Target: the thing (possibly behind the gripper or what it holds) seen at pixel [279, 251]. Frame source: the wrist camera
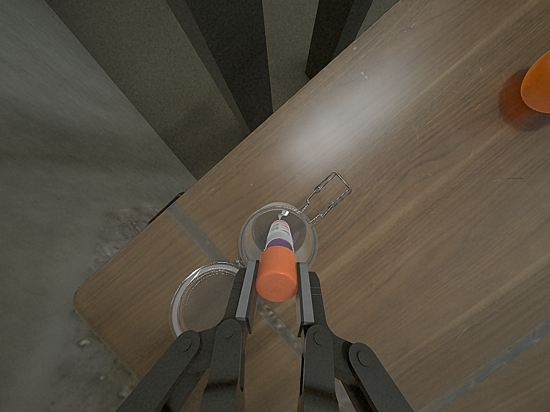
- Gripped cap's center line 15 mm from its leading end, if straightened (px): (277, 268)
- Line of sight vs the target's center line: 19°
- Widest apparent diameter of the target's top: 29 px
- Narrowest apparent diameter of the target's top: 28 px
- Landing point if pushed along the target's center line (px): (278, 251)
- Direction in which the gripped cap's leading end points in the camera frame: [0.06, -0.43, 0.90]

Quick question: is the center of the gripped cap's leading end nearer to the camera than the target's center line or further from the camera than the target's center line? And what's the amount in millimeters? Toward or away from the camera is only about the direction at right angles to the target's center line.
0 mm

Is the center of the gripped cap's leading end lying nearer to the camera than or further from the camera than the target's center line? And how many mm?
0 mm
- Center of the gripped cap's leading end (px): (278, 260)
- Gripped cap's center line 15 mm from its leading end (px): (277, 276)
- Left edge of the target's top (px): (264, 251)
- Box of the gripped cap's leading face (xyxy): [260, 245, 296, 273]
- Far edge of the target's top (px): (278, 266)

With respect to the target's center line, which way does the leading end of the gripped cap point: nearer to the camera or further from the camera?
Nearer

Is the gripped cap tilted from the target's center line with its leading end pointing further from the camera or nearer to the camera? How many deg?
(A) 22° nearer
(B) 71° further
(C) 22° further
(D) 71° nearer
A
